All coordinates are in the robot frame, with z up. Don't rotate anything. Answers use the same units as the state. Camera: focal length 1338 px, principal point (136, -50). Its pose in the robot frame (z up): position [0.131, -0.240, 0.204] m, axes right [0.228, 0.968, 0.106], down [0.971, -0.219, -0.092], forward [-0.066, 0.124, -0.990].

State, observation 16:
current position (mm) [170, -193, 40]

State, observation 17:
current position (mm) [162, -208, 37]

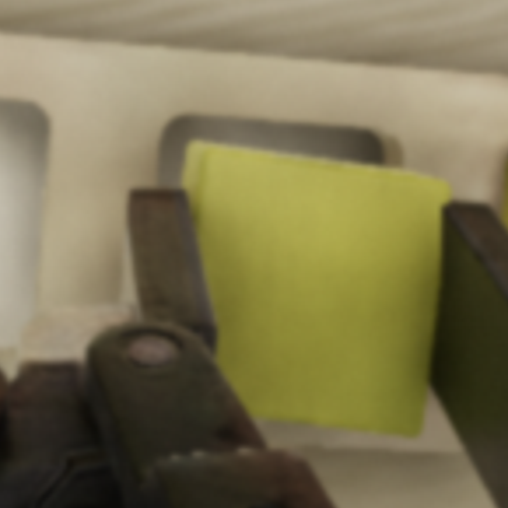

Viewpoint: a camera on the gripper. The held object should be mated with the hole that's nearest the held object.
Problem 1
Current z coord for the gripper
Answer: 37
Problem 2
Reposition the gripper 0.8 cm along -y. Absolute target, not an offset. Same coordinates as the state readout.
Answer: [162, -216, 37]
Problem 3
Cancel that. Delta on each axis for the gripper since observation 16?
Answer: [-8, -15, -3]
